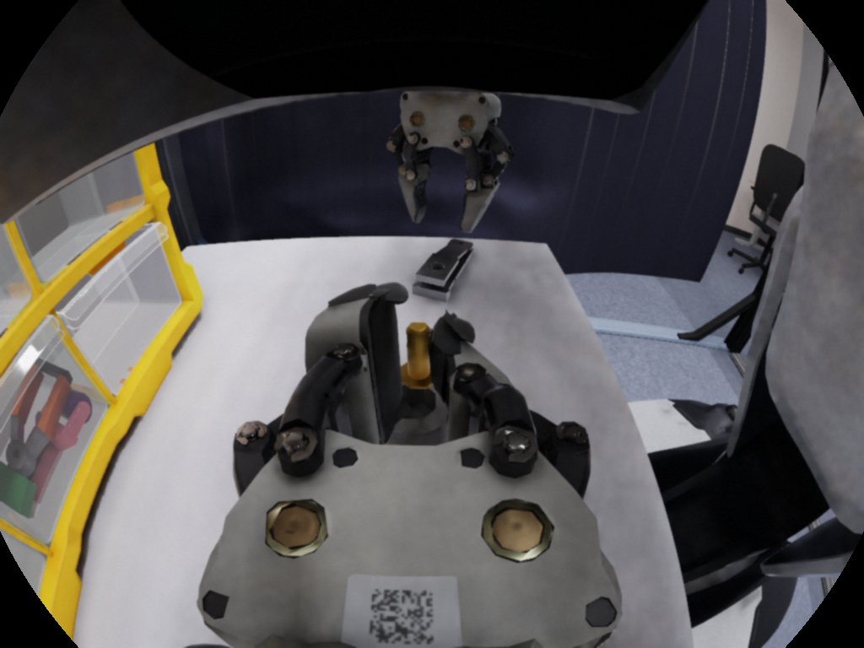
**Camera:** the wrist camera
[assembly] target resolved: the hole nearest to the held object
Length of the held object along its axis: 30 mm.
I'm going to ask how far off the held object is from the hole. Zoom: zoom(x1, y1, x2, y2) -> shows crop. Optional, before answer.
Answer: zoom(350, 290, 520, 460)
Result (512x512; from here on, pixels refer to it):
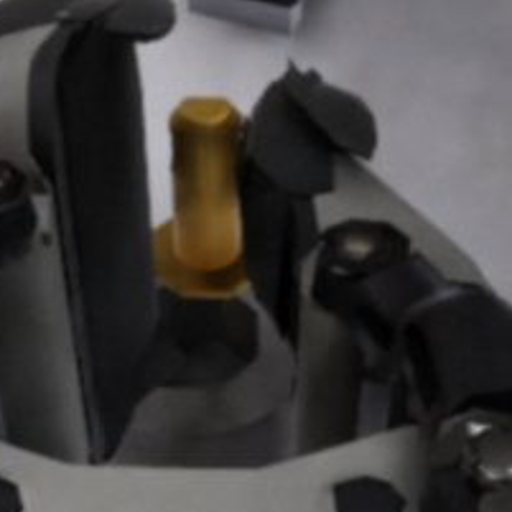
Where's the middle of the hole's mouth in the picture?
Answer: [192, 332]
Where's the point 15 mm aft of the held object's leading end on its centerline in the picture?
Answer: [206, 185]
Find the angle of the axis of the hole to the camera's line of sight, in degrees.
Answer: 36
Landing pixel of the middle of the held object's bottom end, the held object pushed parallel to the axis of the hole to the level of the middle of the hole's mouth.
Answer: [207, 331]
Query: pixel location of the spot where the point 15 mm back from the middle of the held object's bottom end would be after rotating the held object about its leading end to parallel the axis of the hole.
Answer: [208, 189]
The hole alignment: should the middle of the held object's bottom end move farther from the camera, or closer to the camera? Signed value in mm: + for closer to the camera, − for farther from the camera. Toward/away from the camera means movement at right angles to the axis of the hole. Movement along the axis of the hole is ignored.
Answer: 0.2
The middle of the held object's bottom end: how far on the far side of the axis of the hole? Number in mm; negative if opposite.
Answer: 0.2
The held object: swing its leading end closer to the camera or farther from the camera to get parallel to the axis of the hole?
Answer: farther
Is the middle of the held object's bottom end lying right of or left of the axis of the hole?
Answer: right
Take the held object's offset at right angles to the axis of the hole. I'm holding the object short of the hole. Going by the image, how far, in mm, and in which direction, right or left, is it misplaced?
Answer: 2.6 mm, right
